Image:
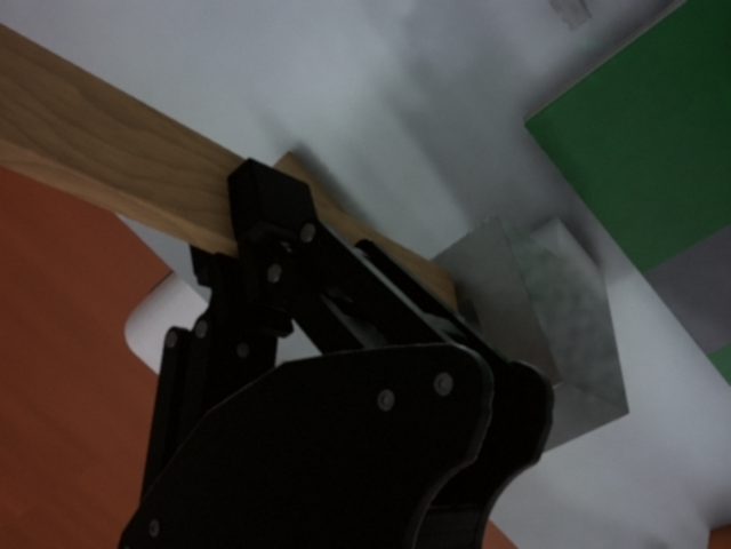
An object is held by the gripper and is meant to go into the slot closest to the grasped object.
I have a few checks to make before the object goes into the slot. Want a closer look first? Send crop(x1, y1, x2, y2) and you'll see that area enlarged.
crop(360, 200, 550, 390)
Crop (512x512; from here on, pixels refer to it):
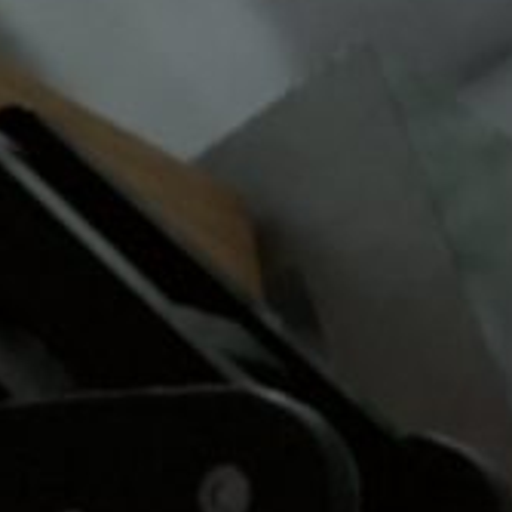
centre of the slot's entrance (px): (301, 375)
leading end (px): (238, 298)
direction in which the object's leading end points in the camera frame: [0.67, 0.32, 0.67]
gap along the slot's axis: 0.12 cm
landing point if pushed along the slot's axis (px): (245, 301)
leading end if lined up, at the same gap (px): (295, 372)

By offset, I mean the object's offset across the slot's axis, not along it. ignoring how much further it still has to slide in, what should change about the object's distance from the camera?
make it closer

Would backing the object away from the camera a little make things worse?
Yes

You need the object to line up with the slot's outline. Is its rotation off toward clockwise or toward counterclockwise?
It's off toward clockwise.

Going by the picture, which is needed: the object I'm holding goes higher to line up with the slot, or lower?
lower

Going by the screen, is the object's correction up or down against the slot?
The correction is down on the screen.
